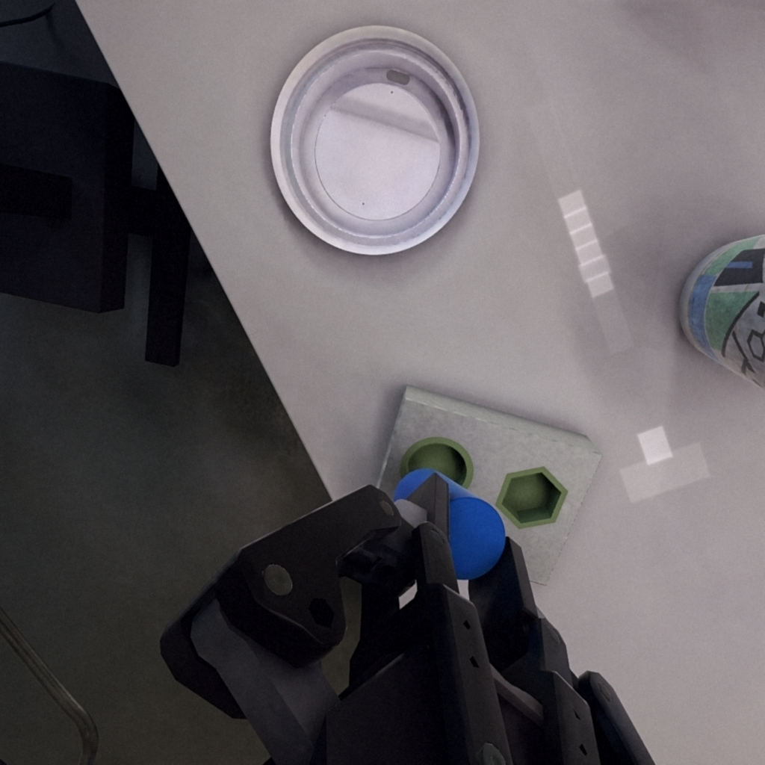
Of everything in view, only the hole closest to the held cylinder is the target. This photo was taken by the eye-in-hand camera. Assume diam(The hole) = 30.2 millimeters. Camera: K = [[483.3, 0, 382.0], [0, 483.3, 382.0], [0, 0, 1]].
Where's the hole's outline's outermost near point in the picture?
(435, 443)

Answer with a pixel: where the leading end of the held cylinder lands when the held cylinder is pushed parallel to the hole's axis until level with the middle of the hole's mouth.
(423, 482)

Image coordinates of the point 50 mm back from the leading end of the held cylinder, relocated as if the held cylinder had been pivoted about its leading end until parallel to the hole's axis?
(424, 564)

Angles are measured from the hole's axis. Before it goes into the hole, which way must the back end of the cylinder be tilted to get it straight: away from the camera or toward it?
The back end must be tilted 15° away from the camera.

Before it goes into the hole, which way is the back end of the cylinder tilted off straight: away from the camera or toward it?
The back end is tilted 15° toward the camera.

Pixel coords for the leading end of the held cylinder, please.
(424, 499)

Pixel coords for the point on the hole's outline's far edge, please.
(437, 498)

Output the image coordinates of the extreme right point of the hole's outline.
(466, 470)

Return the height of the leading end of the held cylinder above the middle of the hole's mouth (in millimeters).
17 mm

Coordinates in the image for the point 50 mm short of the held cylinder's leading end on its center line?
(456, 530)

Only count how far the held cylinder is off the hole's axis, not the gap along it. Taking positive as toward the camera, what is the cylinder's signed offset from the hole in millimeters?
-7 mm

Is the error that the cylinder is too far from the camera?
Yes

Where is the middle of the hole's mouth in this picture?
(436, 471)

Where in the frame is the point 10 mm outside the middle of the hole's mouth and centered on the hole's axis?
(437, 479)

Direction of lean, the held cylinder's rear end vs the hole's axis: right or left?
right

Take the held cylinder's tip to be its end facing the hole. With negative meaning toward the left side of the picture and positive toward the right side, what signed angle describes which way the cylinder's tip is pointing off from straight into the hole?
-14°

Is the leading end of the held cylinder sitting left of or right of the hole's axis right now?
left

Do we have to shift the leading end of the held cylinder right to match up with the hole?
yes

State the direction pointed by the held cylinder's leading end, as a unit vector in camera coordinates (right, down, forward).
[-0.16, 0.00, 0.99]

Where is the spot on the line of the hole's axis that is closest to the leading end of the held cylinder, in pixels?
(437, 486)
